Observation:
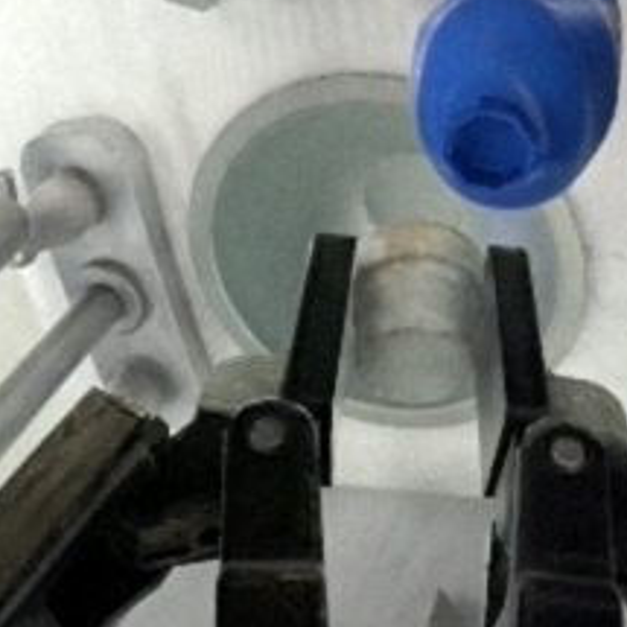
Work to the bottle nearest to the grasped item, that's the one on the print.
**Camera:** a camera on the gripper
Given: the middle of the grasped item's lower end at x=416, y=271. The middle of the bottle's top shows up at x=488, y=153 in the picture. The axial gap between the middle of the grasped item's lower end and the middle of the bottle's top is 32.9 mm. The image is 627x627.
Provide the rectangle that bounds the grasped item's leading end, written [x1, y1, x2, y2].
[348, 216, 485, 321]
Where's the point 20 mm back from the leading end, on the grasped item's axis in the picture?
x=414, y=352
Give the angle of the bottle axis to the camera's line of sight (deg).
25°
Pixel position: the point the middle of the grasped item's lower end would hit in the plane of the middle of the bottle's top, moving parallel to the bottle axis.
x=452, y=192
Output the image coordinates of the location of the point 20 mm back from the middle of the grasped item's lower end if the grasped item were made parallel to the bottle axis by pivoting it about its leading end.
x=388, y=336
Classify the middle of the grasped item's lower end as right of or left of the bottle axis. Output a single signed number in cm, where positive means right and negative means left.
-0.4
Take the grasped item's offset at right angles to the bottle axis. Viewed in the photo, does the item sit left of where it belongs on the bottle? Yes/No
Yes
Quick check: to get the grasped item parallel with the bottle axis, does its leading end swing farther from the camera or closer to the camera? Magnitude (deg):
Farther, 5°
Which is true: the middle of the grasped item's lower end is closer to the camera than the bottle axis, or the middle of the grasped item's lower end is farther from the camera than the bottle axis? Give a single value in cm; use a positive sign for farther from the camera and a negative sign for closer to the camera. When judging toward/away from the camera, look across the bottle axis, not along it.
1.2
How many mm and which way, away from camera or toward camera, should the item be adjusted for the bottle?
12 mm toward the camera.
